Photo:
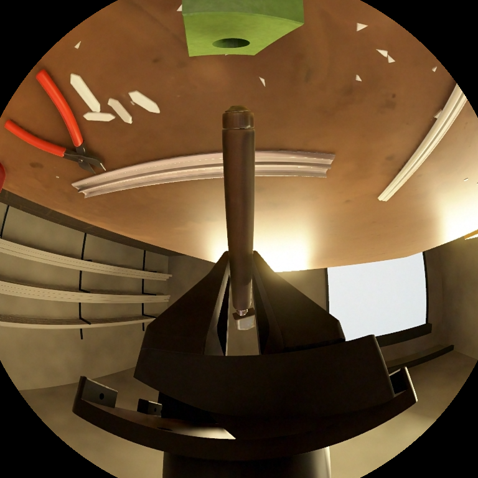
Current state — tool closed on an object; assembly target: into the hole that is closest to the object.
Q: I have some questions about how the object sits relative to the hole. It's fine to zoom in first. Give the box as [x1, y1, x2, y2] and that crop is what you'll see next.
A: [100, 0, 340, 240]
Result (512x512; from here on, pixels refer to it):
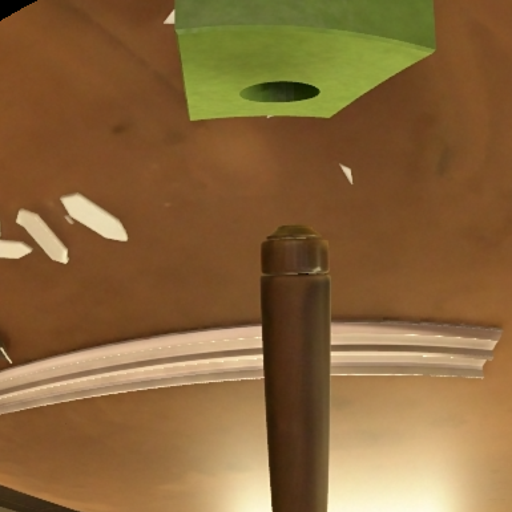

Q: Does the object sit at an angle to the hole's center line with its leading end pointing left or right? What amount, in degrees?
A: 0°

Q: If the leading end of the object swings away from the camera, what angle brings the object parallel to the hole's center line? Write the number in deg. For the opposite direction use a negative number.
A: -6

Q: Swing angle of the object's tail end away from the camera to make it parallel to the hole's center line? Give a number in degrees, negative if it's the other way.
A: 6

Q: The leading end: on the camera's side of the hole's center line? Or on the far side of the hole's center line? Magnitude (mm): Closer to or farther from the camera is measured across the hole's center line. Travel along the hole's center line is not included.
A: Camera's side, 3.8 mm

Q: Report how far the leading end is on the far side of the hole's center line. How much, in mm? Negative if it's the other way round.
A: -3.8

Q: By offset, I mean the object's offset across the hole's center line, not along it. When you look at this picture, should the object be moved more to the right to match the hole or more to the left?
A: left

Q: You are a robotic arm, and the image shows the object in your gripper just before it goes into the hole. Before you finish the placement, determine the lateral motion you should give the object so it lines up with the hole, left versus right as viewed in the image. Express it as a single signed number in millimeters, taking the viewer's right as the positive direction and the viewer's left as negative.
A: -2.1 mm

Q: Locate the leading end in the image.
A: [294, 225]

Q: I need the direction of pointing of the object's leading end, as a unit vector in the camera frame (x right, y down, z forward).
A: [-0.02, -0.81, -0.58]

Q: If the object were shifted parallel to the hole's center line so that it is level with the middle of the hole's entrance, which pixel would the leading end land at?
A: [290, 87]
